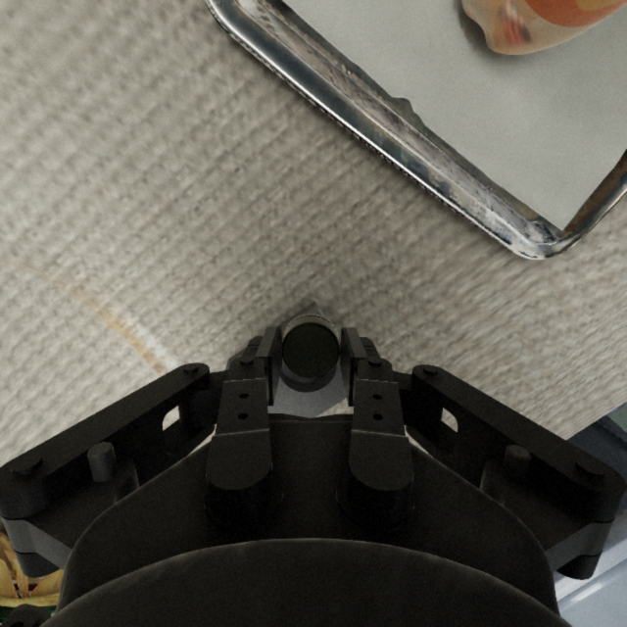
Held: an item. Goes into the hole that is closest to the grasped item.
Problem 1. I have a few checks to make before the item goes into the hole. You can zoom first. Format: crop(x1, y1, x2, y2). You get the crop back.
crop(200, 200, 420, 420)
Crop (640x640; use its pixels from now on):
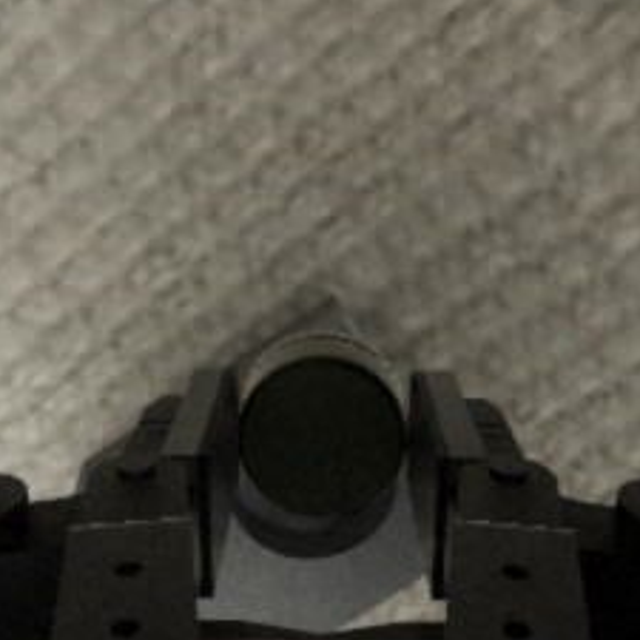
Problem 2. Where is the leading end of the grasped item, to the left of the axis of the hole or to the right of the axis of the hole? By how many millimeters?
5.0 mm right
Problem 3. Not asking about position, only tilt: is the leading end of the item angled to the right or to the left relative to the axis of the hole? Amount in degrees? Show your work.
Leading end at [322, 409]
10 mm back along its center line: [322, 426]
If it were straight, that would be at [328, 432]
The difference has a component of 4.9 px to the left
At about 5.45 px/mm, that's 4.9 / 5.45 = 0.9 mm
Its rear end leans asin(0.9 / 10) = 5° that way, so its leading end points to the right
Answer: 5 degrees right
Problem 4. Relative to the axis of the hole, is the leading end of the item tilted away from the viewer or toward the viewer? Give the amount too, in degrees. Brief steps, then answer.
Leading end at [322, 409]
10 mm back along its center line: [322, 426]
If it were straight, that would be at [328, 432]
The difference has a component of 6.6 px toward the viewer
At about 4.89 px/mm, that's 6.6 / 4.89 = 1.3 mm
Its rear end leans asin(1.3 / 10) = 7° that way, so its leading end points away from the viewer
Answer: 7 degrees away
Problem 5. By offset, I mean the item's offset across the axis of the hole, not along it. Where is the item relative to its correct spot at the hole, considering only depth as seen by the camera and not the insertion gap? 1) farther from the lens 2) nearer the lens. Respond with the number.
2
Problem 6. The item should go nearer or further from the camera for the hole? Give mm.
Further, 21.6 mm.
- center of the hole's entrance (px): [314, 486]
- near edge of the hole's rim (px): [297, 411]
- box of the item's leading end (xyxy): [241, 330, 404, 485]
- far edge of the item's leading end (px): [337, 484]
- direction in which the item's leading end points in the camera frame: [0.00, -0.23, 0.97]
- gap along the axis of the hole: 9.3 mm
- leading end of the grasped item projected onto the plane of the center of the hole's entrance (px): [318, 389]
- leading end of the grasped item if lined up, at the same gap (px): [318, 509]
